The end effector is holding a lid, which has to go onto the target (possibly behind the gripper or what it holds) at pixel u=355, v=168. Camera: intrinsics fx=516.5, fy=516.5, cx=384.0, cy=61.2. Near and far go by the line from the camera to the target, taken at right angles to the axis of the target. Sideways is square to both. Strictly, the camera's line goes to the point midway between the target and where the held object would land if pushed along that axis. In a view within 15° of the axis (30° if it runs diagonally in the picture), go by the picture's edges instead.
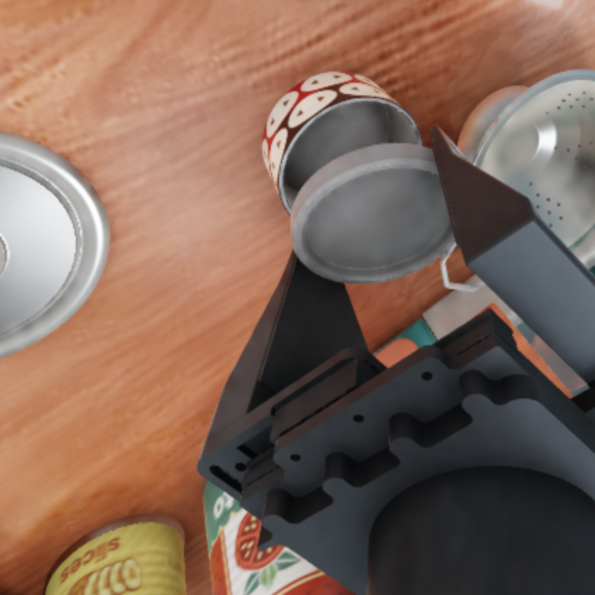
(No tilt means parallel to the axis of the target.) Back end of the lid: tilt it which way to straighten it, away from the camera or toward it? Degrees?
Toward the camera, 7°
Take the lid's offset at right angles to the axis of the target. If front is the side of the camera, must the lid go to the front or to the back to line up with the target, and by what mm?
To the front, 7 mm.
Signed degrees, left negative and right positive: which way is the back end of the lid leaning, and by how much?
-17°
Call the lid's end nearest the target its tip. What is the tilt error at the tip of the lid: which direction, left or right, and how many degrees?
Right, 17°
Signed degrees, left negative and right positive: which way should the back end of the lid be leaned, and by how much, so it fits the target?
+17°
